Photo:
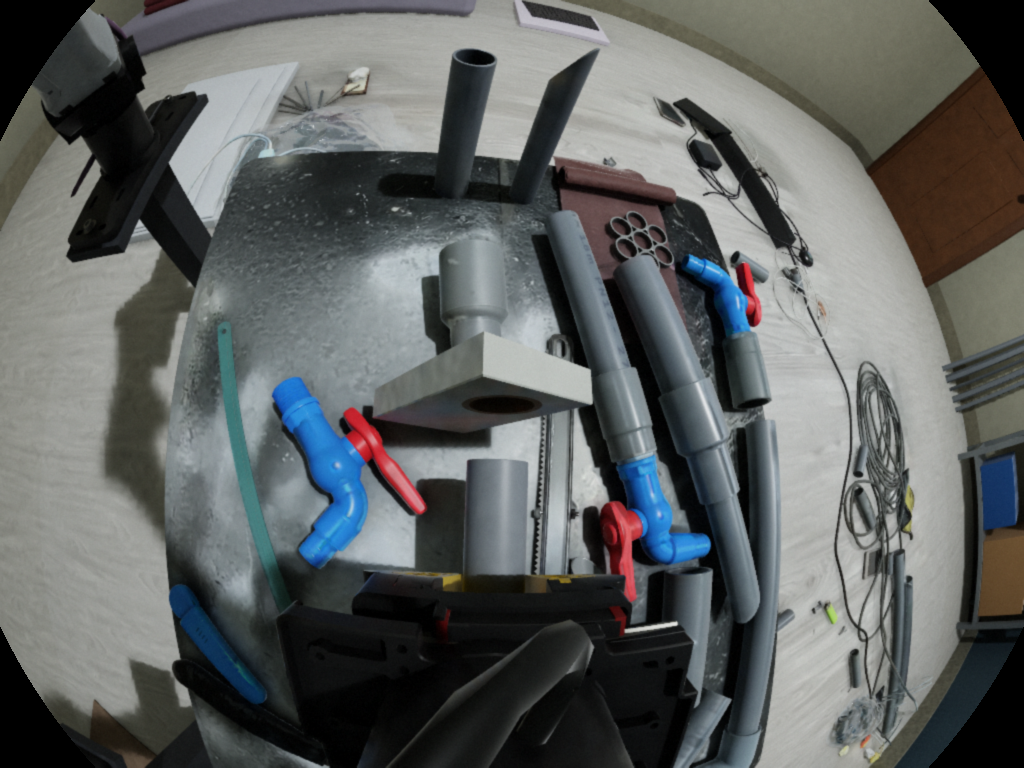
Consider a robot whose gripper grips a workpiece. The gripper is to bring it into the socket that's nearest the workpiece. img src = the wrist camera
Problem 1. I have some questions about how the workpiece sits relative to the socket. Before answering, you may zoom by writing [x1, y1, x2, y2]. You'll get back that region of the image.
[390, 340, 660, 610]
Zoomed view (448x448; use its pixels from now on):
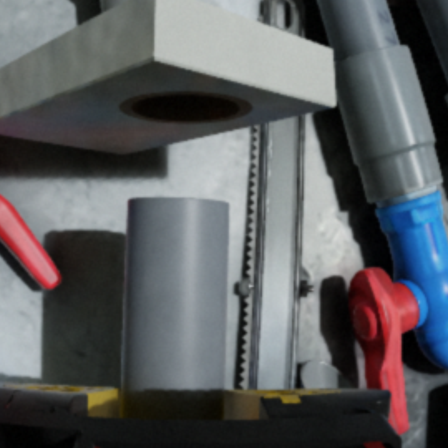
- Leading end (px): (178,201)
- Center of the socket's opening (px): (185,109)
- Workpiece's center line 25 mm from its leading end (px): (175,294)
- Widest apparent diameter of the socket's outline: 109 px
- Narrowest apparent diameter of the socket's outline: 26 px
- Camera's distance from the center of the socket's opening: 16.6 cm
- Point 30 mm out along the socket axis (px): (185,226)
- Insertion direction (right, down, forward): [0.00, -0.96, 0.29]
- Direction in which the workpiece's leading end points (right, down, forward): [0.03, -0.96, 0.28]
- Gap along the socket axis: 22.5 mm
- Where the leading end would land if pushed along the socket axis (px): (179,120)
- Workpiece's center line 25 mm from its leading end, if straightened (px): (178,294)
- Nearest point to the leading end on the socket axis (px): (185,196)
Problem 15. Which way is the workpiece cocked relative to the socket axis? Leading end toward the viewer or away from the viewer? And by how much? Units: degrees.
1 degree toward
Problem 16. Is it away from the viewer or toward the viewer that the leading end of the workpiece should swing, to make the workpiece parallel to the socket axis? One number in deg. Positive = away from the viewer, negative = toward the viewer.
1
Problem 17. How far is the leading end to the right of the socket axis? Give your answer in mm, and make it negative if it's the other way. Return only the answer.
-1.7
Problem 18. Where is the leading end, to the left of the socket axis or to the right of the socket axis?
Left
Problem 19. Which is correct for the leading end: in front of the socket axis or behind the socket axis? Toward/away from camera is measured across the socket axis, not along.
Behind
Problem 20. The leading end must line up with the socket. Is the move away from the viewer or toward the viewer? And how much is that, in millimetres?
12.6 mm toward
